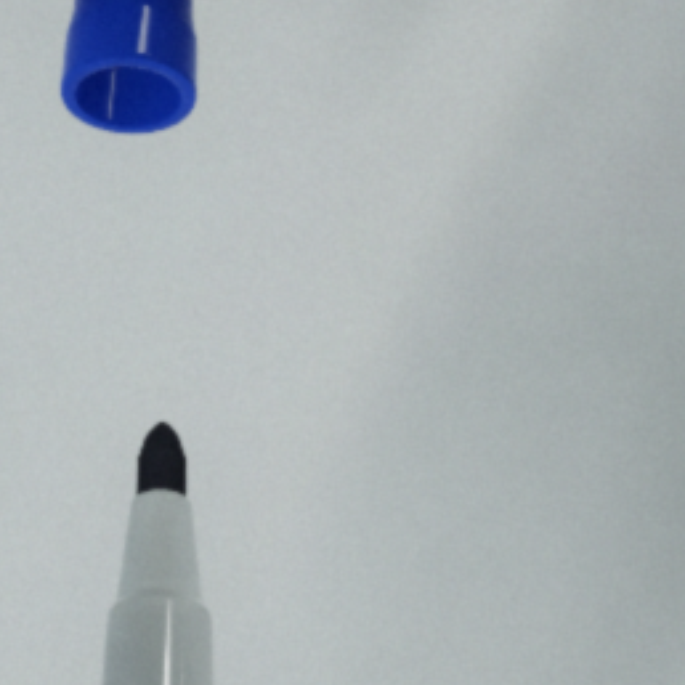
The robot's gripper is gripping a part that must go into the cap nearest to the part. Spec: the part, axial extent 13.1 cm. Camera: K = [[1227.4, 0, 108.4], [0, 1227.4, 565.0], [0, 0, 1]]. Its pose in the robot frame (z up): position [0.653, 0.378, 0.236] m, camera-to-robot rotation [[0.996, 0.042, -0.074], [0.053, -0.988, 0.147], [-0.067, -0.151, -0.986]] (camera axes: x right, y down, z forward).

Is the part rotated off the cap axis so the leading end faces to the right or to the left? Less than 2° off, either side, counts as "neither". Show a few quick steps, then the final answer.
Leading end at x=162, y=424
20 mm back along its center line: x=158, y=618
If it were straight, that would be at x=152, y=635
The difference has a component of 4.4 px to the right
At about 11.27 px/mm, that's 4.4 / 11.27 = 0.4 mm
Its back end leans asin(0.4 / 20) = 1° that way, so its leading end points to the left
So: neither
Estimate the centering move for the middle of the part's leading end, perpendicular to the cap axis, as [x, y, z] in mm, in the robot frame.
[-5.2, -0.1, -2.3]
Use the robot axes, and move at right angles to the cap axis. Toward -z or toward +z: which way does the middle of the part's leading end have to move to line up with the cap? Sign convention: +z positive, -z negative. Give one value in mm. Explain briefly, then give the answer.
Move to the right ≈ -5.0 mm, along [1.00, 0.00, -0.06]
Move away from the viewer ≈ 2.6 mm, along [-0.06, -0.04, -1.00]
z: -5.0 × -0.06 + 2.6 × -1.0 = -2.3 mm
So: -2.3
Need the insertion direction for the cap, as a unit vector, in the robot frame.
[0.00, 1.00, -0.04]
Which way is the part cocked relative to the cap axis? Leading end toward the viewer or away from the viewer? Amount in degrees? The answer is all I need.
16° away
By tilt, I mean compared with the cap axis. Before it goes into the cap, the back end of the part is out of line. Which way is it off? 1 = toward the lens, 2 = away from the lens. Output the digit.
1
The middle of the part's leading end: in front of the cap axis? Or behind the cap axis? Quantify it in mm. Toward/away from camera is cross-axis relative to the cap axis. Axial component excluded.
2.6 mm in front
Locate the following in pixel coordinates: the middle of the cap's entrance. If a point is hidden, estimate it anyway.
x=128, y=99
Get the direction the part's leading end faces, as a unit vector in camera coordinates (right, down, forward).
[0.04, -0.89, 0.45]
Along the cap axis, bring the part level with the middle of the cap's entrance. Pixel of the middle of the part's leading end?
x=179, y=86
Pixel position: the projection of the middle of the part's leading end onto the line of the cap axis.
x=109, y=430
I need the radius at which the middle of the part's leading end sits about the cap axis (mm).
5.7
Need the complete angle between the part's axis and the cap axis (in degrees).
16
